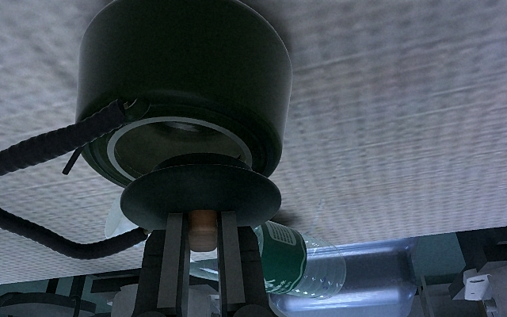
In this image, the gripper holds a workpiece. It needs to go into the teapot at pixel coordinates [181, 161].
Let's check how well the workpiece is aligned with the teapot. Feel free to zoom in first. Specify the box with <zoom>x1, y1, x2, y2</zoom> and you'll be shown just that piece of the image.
<zoom>20, 17, 320, 317</zoom>
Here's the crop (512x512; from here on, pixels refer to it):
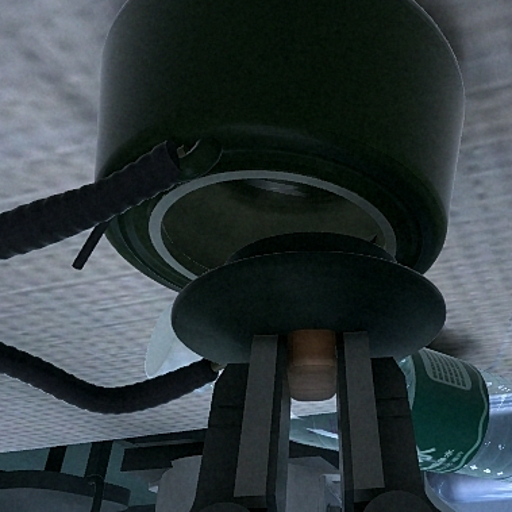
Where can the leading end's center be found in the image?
(312, 278)
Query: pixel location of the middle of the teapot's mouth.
(276, 247)
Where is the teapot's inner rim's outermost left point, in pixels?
(160, 237)
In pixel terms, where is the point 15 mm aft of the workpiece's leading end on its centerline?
(312, 336)
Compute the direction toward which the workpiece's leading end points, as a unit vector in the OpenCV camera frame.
[-0.07, -0.85, 0.52]
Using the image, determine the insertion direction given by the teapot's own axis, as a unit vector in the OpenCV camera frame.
[-0.01, -0.84, 0.54]
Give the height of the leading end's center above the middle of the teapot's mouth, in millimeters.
9
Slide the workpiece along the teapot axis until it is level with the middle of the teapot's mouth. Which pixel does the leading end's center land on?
(314, 247)
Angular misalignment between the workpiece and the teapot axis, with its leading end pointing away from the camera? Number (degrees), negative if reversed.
-0.5
